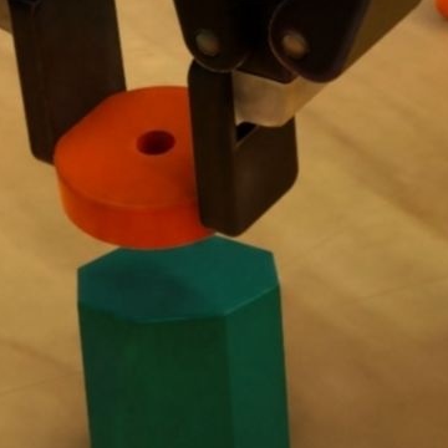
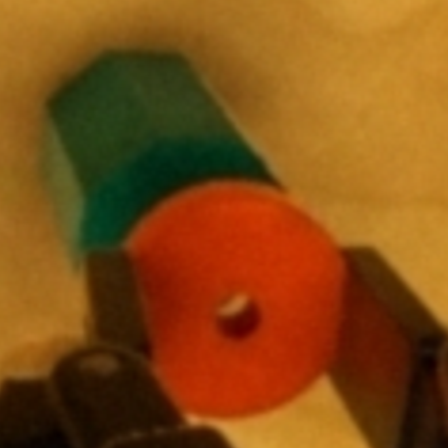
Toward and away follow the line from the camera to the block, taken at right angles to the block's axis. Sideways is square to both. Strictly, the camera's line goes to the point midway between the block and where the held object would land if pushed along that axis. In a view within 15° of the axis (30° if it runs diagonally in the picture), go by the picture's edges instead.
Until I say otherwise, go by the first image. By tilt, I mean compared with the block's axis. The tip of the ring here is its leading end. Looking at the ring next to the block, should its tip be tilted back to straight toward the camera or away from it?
Its tip should be tilted back toward the camera.
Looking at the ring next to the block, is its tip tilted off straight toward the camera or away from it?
Its tip is tilted off away from the camera.
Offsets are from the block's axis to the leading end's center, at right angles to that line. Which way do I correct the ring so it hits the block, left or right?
right
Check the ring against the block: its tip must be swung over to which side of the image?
Left
